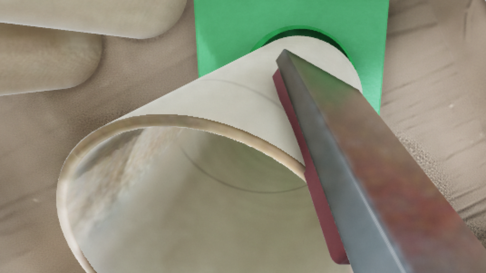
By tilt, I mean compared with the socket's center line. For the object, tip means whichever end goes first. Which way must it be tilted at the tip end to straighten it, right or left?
left
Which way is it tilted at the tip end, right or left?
right
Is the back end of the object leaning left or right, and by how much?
Left, 7.5°
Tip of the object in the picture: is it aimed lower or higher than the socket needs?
higher
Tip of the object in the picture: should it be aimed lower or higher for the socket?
lower
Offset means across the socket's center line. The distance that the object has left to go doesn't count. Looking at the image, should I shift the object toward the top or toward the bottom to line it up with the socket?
Shift it toward the top of the image.
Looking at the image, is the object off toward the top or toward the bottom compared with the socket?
It's off toward the bottom of the image.
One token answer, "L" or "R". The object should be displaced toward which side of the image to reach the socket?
L
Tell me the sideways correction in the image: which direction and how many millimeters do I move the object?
Left, 1 mm
